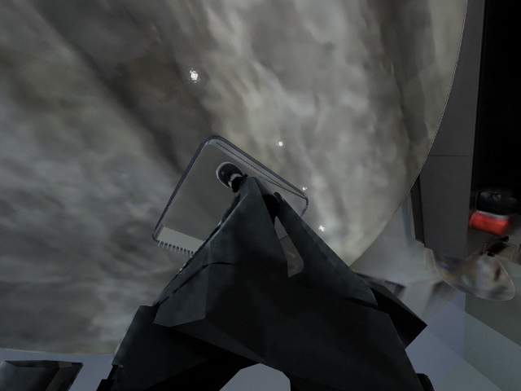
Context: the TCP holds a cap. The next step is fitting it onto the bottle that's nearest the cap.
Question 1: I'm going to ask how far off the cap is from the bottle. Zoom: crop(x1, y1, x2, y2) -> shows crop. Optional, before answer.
crop(190, 130, 290, 230)
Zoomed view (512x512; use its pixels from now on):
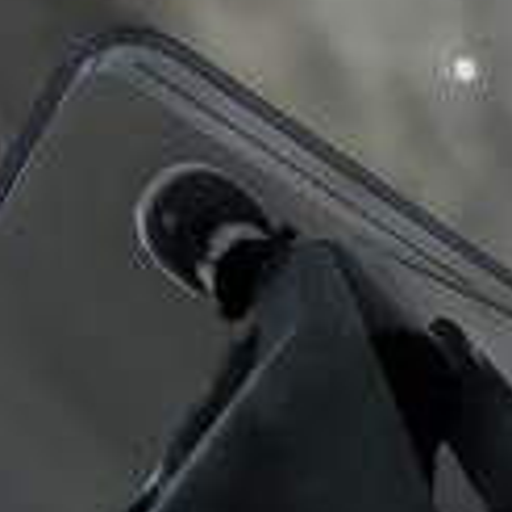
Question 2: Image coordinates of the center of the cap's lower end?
(315, 299)
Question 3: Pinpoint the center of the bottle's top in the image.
(253, 278)
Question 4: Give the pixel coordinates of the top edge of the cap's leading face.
(314, 238)
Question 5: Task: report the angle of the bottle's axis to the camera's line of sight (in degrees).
16
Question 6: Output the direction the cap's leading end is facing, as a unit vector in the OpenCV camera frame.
[-0.26, -0.32, 0.91]
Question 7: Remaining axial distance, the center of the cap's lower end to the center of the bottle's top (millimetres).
Can't tell exactly at this size: roughly 11 to 27 mm. A closer look would help.
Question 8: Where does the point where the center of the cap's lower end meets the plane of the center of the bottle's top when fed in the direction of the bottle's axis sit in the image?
(287, 277)
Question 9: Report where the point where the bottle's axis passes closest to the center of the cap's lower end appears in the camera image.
(276, 302)
